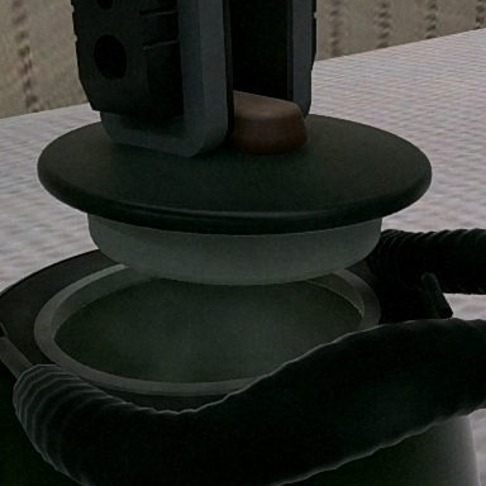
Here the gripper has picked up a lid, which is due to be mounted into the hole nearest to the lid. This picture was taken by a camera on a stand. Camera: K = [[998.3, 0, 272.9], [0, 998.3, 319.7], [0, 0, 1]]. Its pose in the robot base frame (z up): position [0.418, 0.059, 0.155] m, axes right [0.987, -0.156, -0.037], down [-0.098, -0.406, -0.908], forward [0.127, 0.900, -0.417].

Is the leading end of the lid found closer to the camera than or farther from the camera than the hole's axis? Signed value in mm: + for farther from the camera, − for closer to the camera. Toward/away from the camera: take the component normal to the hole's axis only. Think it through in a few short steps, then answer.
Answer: Bottom at [235, 231], hole at [208, 307]
Gap along the axis ≈ 15.1 mm
Pushed straight in, it lands at [240, 315]
Its miss has a component of 9.5 px closer to the camera
Scale that way ≈ 2.37 px/mm
Offset = 9.5 / 2.37 = 4.0 mm
=> -4.0
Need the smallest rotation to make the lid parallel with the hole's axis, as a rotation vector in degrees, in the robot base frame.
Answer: [-1, -3, 0]
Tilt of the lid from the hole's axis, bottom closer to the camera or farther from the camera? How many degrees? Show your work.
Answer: Bottom at [235, 231]
20 mm back along its center line: [236, 109]
If it were straight, that would be at [228, 109]
The difference has a component of 0.3 px closer to the camera
At about 1.45 px/mm, that's 0.3 / 1.45 = 0.2 mm
Its back end leans asin(0.2 / 20) = 1° that way, so its bottom points farther from the camera
=> 1° farther
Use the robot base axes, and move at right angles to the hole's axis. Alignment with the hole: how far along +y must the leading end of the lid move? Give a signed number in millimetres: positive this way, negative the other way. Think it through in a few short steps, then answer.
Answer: Move right ≈ -5.4 mm, along [1.00, -0.09, 0.00]
Move farther from the camera ≈ 4.0 mm, along [0.09, 1.00, 0.00]
y: -5.4 × -0.09 + 4.0 × 1.0 = 4.5 mm
=> 4.5
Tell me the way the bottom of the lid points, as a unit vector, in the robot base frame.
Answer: [-0.06, 0.02, -1.00]
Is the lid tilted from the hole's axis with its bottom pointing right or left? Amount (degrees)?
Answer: 4° left
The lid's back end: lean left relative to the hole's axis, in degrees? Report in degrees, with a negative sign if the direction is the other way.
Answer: -4
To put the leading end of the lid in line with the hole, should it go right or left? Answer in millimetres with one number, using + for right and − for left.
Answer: -5.4
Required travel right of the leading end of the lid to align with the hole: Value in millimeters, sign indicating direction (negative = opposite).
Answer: -5.4
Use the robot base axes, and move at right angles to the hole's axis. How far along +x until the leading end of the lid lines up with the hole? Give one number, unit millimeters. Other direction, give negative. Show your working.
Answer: Move right ≈ -5.4 mm, along [1.00, -0.09, 0.00]
Move farther from the camera ≈ 4.0 mm, along [0.09, 1.00, 0.00]
x: -5.4 × 1.0 + 4.0 × 0.09 = -5.0 mm
=> -5.0
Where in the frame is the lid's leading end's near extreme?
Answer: [241, 288]
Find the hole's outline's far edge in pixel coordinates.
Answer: [206, 252]
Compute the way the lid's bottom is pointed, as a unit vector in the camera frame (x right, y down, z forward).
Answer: [-0.03, 0.91, 0.42]
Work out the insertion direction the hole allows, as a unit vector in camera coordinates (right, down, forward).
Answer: [0.04, 0.91, 0.42]
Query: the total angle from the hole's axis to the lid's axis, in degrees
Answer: 4
